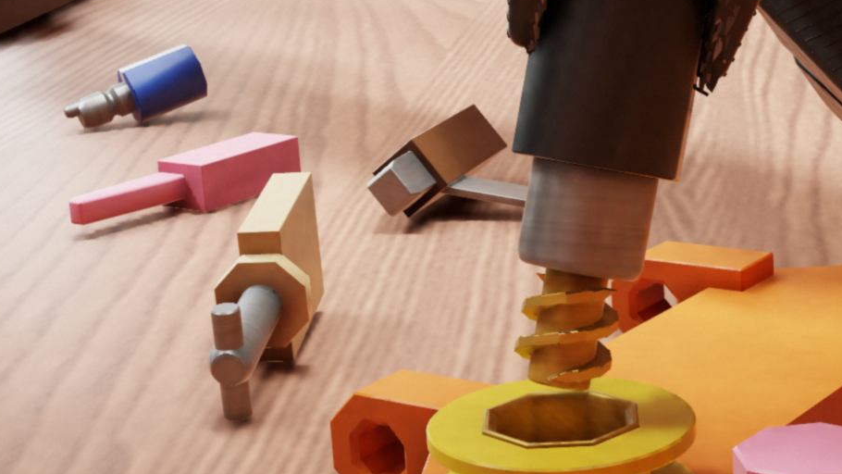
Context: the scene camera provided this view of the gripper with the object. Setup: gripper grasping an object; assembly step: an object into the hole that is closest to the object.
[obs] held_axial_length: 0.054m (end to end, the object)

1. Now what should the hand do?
Tilt the object's upper end 14 deg left and 13 deg toward the camera, pivoting on its leading end. Then push it straight in.
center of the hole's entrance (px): (560, 416)
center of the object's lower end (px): (557, 384)
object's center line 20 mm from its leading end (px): (585, 227)
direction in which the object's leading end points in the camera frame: [-0.17, 0.98, 0.00]
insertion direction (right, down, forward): [0.07, 0.98, 0.21]
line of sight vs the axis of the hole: 70 deg
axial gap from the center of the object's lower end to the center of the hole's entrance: 4.2 mm
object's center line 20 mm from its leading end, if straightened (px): (548, 230)
